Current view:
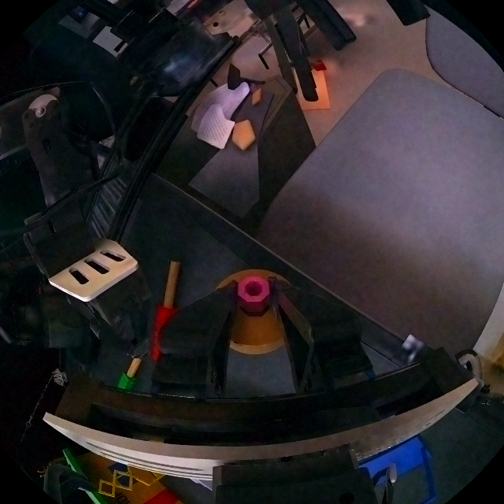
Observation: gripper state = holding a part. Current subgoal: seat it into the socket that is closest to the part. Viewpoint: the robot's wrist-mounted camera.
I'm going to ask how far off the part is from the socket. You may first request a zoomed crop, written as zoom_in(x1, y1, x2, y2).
zoom_in(210, 250, 310, 350)
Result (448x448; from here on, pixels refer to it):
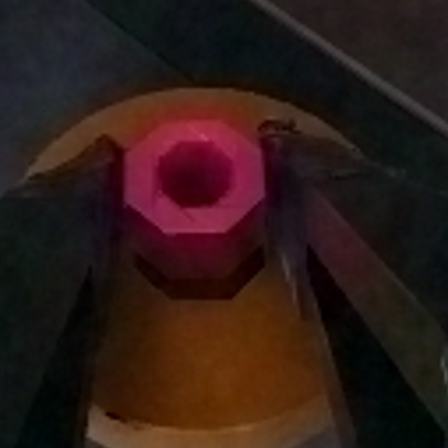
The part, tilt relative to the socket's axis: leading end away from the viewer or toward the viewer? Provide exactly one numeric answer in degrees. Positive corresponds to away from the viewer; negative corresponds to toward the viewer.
0
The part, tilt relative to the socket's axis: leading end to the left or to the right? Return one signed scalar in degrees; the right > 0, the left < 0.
0
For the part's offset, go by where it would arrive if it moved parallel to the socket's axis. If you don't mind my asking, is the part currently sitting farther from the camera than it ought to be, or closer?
farther
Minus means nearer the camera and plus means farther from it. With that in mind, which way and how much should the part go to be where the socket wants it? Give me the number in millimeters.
-2 mm
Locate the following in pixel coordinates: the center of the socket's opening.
[199, 241]
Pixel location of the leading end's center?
[196, 223]
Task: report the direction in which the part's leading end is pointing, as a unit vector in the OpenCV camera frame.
[0.02, 0.71, 0.70]
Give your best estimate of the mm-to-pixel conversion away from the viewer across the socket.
5.5
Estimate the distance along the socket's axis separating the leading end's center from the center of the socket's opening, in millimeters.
2
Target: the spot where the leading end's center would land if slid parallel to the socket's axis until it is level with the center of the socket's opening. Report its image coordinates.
[196, 231]
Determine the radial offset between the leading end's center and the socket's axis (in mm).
2
